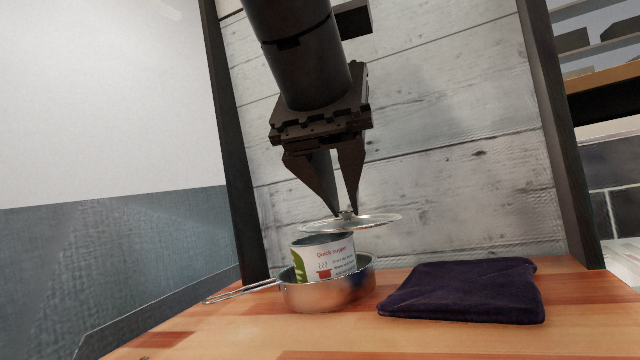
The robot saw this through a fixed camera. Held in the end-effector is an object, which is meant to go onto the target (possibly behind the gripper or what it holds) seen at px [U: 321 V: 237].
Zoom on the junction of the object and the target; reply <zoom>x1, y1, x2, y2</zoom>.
<zoom>250, 130, 470, 350</zoom>
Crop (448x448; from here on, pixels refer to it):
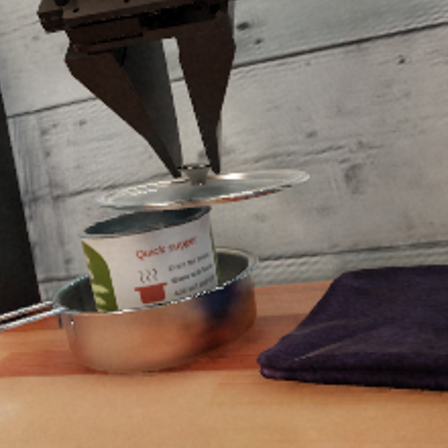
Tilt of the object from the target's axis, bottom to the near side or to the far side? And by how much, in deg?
1 degree to the near side
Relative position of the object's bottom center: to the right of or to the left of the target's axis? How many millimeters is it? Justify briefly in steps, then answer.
Bottom at (200, 194), target at (146, 218)
Gap along the axis ≈ 8.6 mm
Pushed straight on, it lands at (204, 213)
Its miss has a component of 57.6 px right
Scale that way ≈ 2.18 px/mm
Offset = 57.6 / 2.18 = 26.4 mm
Answer: 26.4 mm right
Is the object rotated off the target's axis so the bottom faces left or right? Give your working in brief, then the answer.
Bottom at (200, 194)
10 mm back along its center line: (197, 171)
If it were straight, that would be at (195, 172)
The difference has a component of 1.5 px right
At about 2.24 px/mm, that's 1.5 / 2.24 = 0.7 mm
Its top leans asin(0.7 / 10) = 4° that way, so its bottom points left
Answer: Left
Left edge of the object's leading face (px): (107, 206)
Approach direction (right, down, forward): [0.20, 0.98, -0.02]
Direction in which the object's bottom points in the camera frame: [0.13, 0.99, -0.03]
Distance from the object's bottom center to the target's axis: 32.3 mm
